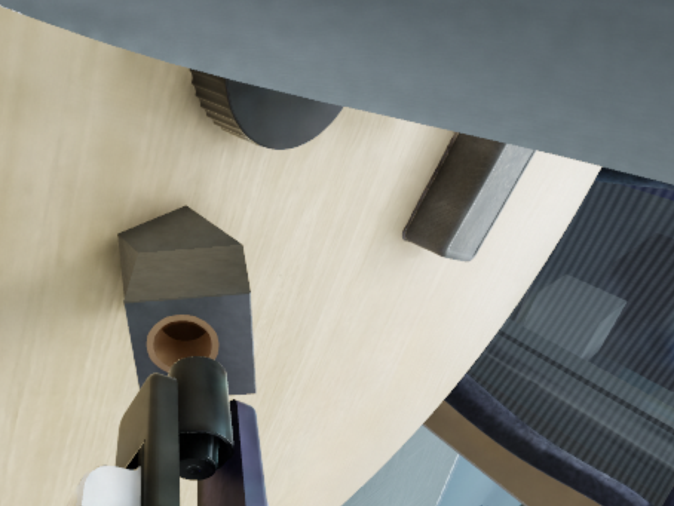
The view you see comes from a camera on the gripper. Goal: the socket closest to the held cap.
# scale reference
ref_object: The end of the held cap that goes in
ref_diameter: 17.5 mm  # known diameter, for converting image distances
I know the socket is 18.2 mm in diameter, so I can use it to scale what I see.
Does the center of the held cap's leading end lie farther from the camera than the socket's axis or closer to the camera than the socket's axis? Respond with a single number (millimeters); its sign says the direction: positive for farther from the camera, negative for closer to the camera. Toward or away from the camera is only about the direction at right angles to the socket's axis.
-5.4
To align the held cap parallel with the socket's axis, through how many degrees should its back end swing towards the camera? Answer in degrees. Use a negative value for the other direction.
+13
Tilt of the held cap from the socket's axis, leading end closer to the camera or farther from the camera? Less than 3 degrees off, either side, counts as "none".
Closer
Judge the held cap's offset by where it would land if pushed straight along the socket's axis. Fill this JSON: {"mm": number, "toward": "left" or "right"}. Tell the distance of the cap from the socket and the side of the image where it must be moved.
{"mm": 4.7, "toward": "left"}
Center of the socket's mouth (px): [182, 345]
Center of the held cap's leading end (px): [197, 374]
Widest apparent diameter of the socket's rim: 59 px
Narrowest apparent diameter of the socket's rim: 49 px
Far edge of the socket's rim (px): [181, 369]
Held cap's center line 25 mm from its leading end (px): [194, 461]
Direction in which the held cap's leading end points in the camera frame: [0.02, -0.61, 0.79]
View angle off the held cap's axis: 51 degrees
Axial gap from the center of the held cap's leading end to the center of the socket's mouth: 20.9 mm
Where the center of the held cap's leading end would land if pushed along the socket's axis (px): [198, 331]
